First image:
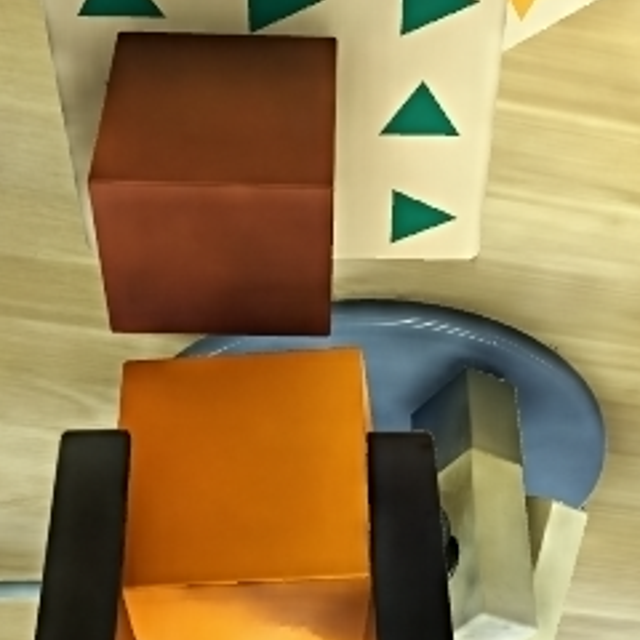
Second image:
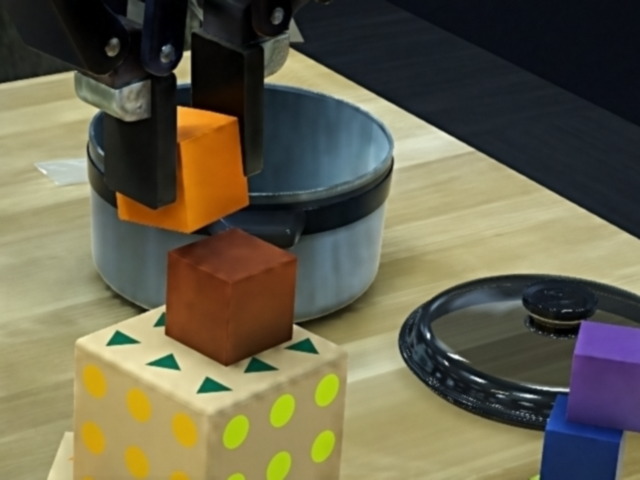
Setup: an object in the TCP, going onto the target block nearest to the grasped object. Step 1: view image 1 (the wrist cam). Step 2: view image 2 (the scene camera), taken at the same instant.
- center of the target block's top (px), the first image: [215, 265]
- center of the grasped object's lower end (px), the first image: [257, 407]
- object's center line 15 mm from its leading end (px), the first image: [255, 532]
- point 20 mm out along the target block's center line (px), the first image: [200, 414]
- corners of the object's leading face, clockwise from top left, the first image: [122, 359], [361, 344], [376, 450], [167, 462]
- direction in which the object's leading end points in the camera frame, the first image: [-0.03, -0.82, 0.58]
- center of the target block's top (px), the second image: [232, 253]
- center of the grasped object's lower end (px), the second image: [184, 212]
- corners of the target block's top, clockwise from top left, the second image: [166, 250], [234, 226], [299, 255], [230, 282]
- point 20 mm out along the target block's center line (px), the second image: [236, 185]
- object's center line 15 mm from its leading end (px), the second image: [179, 159]
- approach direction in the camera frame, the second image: [-0.06, 0.91, 0.41]
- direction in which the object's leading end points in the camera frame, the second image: [0.07, 0.94, 0.34]
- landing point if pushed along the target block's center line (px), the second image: [183, 240]
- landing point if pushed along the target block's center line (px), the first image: [261, 350]

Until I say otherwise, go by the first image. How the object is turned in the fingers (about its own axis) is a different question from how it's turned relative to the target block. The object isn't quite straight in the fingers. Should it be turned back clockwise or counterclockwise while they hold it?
It should be turned back clockwise, 7 degrees.

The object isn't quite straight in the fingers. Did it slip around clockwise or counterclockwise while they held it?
It slipped around counterclockwise, 7 degrees.

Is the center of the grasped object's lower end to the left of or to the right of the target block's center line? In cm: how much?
right, 0.6 cm

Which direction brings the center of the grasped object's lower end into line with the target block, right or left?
left

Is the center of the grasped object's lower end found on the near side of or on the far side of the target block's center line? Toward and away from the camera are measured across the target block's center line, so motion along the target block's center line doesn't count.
far side

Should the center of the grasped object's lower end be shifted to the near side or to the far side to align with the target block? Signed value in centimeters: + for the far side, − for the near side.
-1.4

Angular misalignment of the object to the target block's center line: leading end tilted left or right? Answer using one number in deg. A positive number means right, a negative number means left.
-3

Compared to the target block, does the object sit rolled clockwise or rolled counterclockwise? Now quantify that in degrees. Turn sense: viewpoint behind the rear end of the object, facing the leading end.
counterclockwise, 6 degrees

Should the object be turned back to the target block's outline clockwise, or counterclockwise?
clockwise

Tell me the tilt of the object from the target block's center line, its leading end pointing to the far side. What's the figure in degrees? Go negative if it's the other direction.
-8

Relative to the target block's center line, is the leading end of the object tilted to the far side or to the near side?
near side

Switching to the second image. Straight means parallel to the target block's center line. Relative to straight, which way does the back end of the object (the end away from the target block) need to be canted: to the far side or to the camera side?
Camera side

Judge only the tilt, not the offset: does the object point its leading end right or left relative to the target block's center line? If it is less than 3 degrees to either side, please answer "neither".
right

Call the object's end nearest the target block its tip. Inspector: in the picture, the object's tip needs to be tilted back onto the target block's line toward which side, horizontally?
Left
